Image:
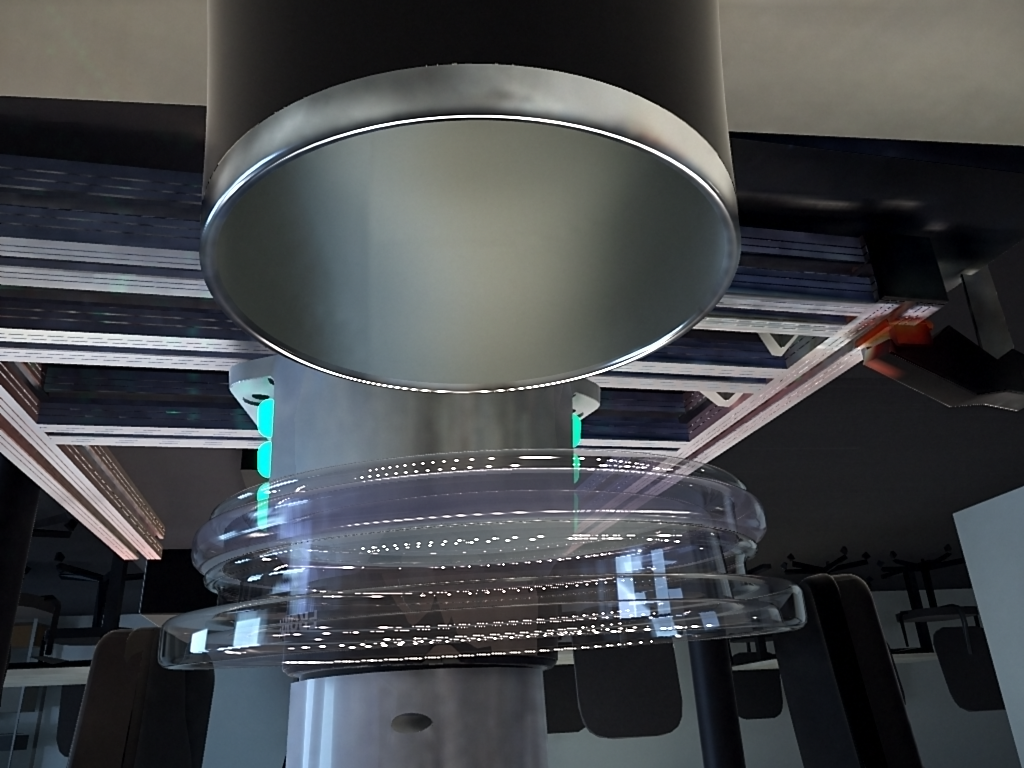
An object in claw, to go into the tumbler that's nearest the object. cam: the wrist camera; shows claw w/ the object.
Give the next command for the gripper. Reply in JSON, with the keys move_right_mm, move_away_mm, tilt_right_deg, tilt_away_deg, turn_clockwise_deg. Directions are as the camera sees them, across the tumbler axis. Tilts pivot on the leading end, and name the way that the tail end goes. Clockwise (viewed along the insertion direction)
{"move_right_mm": 0.0, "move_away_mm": -0.6, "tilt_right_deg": -1, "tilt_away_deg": -3, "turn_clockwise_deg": 0}

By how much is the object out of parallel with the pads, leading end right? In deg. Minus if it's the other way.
0
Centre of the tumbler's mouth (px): (475, 294)
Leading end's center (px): (482, 515)
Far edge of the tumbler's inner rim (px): (478, 390)
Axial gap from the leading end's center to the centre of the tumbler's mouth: 34 mm
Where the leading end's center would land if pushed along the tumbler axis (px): (475, 296)
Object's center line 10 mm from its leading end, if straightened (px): (485, 590)
